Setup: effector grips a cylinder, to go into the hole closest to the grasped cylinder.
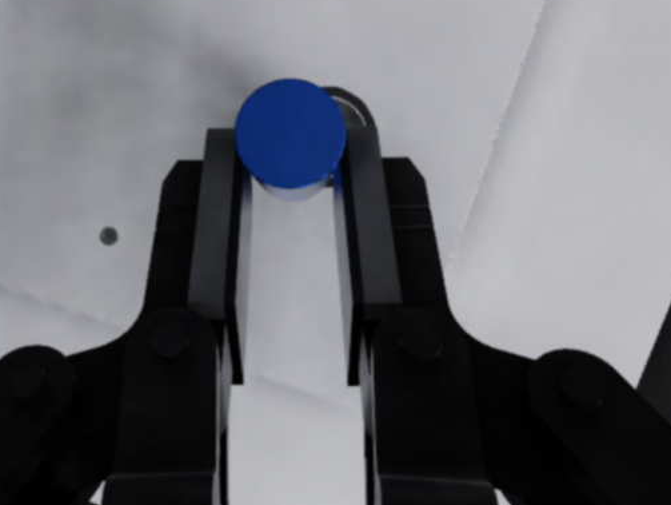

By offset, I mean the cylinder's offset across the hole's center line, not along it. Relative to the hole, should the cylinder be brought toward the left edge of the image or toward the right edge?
It should be brought toward the right edge.
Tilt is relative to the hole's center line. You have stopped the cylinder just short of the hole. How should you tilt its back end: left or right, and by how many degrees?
Left, 2°
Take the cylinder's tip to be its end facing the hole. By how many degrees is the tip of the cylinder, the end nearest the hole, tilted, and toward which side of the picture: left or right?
2° to the left
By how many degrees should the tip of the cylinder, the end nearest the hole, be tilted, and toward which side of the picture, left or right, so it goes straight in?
2° to the right
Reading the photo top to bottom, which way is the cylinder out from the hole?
Toward the bottom
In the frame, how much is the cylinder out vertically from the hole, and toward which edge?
4 mm, toward the bottom edge
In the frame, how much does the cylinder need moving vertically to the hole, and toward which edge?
4 mm, toward the top edge
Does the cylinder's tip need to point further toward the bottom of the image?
No
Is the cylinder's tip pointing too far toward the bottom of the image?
Yes
